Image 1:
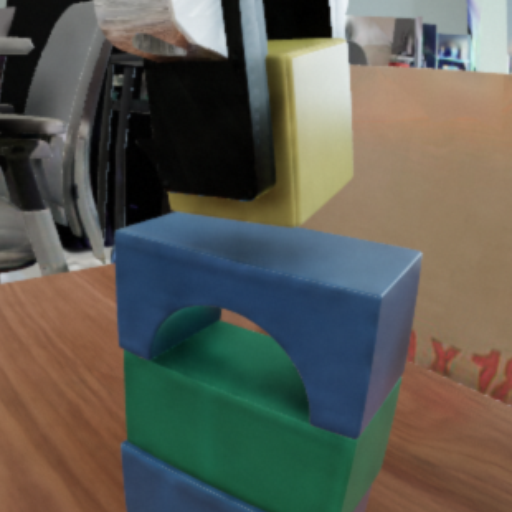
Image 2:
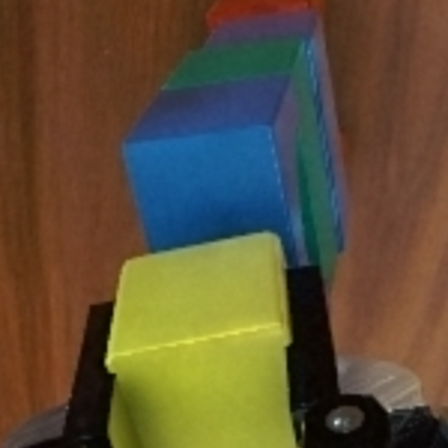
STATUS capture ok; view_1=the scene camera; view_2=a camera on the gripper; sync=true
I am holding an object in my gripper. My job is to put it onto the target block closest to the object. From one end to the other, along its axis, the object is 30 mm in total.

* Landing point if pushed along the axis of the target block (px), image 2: (226, 279)
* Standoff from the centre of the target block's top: 9.6 mm
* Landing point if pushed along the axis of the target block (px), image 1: (263, 240)
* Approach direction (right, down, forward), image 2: [0.16, -0.57, 0.80]
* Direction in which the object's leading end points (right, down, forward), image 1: [0.12, 0.94, 0.31]
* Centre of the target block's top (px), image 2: (227, 276)
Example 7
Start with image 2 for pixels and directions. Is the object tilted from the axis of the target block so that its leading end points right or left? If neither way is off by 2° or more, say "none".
Left
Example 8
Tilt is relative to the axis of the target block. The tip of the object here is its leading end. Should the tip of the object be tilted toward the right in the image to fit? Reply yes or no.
yes
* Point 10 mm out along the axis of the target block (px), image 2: (217, 305)
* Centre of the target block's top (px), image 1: (265, 240)
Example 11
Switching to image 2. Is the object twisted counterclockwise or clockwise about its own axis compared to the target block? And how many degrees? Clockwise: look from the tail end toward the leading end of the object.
1° counterclockwise
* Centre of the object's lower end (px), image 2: (217, 306)
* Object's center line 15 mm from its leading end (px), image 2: (217, 355)
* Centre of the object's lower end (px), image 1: (265, 194)
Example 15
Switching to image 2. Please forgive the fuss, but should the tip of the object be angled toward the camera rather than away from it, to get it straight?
Yes
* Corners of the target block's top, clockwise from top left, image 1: (111, 229), (192, 205), (423, 249), (380, 296)
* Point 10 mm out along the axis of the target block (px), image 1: (267, 193)
